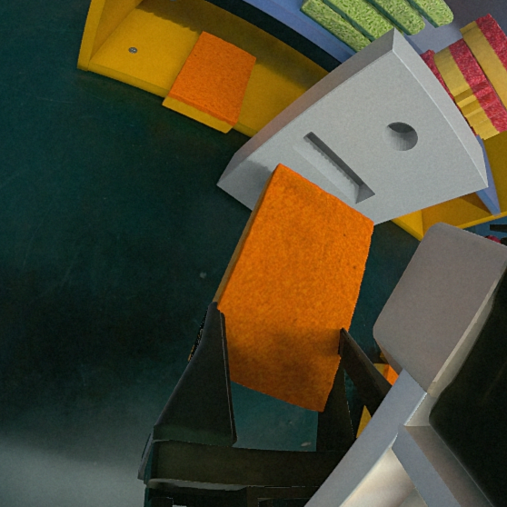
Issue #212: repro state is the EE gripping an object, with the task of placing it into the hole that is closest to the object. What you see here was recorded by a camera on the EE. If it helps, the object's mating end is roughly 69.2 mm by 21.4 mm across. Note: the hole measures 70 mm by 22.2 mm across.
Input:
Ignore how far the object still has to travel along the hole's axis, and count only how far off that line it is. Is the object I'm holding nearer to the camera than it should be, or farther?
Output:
It's nearer than it should be.

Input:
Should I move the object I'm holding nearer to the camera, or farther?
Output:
I should move it farther.

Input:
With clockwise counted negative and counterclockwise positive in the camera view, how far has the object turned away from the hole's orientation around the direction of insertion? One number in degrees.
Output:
+11°

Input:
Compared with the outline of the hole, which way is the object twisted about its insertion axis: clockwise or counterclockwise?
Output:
It's twisted counterclockwise.

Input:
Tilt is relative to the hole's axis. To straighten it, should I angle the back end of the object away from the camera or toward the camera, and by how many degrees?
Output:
Toward the camera, 3 degrees
